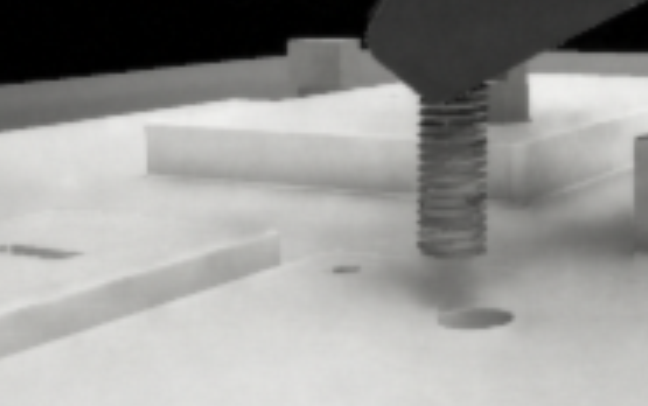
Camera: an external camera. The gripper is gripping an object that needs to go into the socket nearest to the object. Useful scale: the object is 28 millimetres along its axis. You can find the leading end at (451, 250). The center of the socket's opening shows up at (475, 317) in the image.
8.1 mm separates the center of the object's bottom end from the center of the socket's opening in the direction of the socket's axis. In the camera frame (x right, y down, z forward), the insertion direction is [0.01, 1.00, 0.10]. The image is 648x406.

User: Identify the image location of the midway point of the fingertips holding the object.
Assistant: (403, 75)
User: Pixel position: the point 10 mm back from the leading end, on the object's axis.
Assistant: (452, 166)
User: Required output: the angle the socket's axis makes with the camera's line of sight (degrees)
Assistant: 74
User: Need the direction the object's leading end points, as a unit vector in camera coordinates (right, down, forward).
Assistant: [-0.03, 0.99, 0.12]
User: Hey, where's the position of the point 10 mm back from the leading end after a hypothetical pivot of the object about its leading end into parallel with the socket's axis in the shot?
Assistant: (449, 165)
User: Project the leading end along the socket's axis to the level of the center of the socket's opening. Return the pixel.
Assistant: (453, 317)
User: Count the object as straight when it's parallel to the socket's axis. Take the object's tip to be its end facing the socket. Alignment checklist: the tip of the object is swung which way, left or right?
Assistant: left
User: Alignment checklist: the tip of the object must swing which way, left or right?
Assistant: right
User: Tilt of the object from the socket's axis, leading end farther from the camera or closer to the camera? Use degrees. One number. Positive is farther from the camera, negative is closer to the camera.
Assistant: 1
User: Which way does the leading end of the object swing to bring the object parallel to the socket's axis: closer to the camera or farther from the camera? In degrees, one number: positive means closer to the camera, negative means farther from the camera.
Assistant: 1
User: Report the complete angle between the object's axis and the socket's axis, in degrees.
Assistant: 3
